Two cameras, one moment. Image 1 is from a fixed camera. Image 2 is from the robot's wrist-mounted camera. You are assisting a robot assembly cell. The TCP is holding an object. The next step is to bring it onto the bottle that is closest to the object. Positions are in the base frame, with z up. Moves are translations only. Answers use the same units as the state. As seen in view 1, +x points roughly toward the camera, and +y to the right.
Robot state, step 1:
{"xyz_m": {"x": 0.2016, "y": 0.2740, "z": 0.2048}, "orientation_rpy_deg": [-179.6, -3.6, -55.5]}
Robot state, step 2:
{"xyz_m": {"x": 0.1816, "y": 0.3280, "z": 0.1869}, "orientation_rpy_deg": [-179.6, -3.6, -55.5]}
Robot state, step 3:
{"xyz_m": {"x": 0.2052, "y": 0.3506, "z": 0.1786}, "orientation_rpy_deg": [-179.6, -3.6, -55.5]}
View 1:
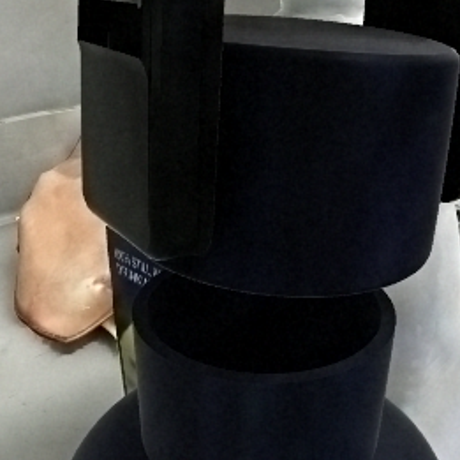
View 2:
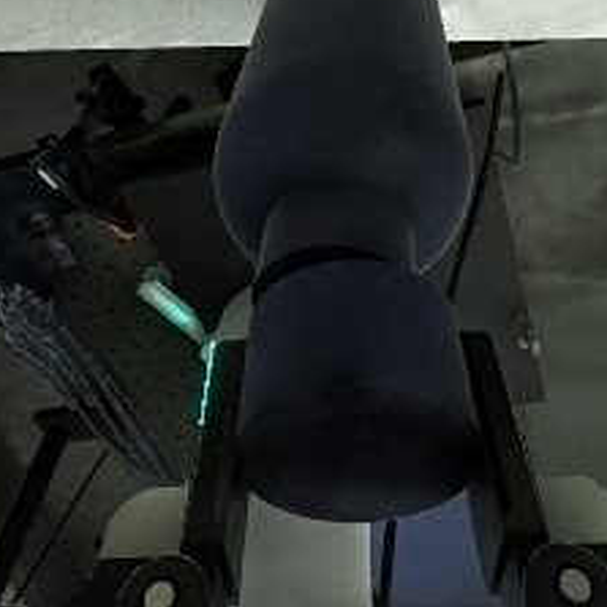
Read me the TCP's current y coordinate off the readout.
0.3506
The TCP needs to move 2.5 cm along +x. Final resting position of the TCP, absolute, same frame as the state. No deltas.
{"x": 0.2302, "y": 0.3506, "z": 0.1786}
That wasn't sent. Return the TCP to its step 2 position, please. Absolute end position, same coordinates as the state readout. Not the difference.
{"x": 0.1816, "y": 0.3280, "z": 0.1869}
